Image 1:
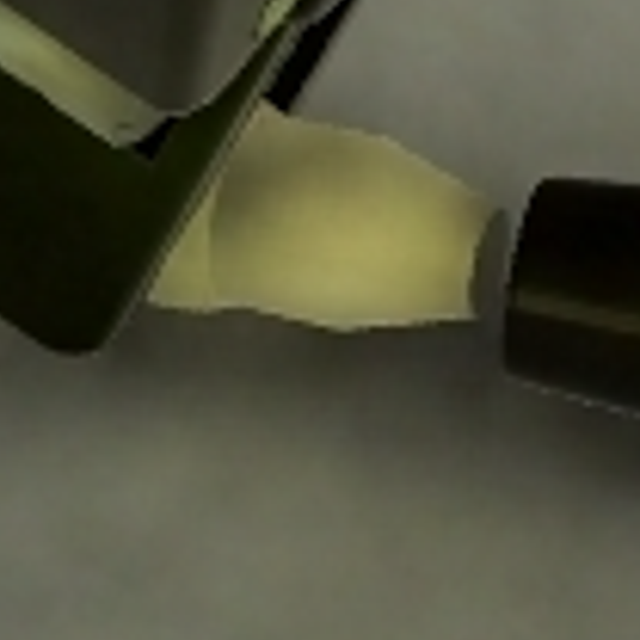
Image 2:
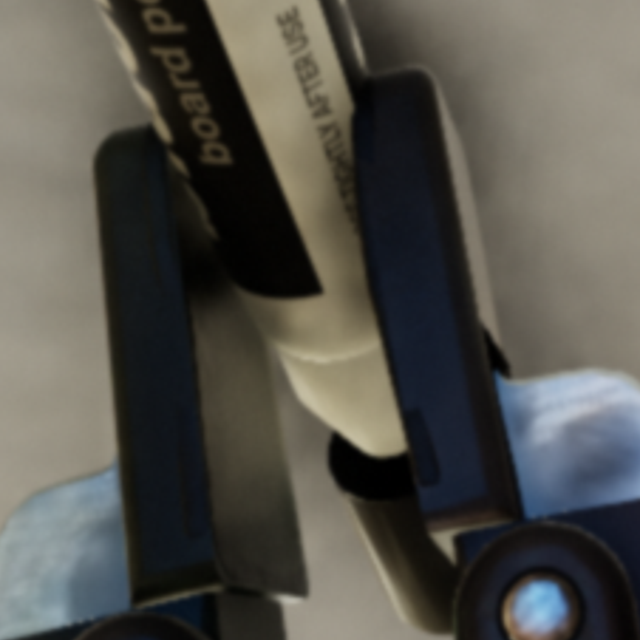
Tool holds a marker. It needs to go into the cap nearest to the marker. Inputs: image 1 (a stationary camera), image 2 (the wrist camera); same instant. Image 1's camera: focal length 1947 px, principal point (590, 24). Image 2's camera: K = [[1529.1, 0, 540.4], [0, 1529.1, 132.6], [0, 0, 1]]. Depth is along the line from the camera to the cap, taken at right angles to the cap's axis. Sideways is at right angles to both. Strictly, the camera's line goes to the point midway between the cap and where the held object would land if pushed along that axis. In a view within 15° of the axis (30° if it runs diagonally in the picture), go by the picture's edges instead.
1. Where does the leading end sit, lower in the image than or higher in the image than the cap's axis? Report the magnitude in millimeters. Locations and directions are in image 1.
0.6 mm higher
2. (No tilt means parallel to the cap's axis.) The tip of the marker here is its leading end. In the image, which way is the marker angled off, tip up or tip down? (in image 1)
Tip down
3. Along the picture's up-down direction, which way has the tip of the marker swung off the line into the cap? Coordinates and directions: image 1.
Downward
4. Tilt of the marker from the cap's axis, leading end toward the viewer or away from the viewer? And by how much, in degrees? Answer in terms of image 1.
4 degrees toward
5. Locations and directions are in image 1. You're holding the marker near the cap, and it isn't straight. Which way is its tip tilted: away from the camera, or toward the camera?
toward
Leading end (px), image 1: (490, 262)
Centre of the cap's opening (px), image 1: (533, 278)
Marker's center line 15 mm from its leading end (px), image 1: (301, 219)
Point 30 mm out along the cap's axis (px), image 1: (144, 209)
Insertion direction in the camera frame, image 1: [0.97, 0.15, -0.18]
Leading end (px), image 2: (390, 423)
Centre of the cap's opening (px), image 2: (396, 441)
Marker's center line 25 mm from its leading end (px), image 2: (323, 252)
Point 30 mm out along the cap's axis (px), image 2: (287, 246)
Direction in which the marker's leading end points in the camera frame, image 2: [0.17, 0.73, 0.66]
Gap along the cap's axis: 3.4 mm
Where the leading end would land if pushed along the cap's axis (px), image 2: (401, 443)
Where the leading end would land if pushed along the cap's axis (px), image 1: (536, 270)
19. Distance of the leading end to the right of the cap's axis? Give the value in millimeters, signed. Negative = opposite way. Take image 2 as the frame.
0.4
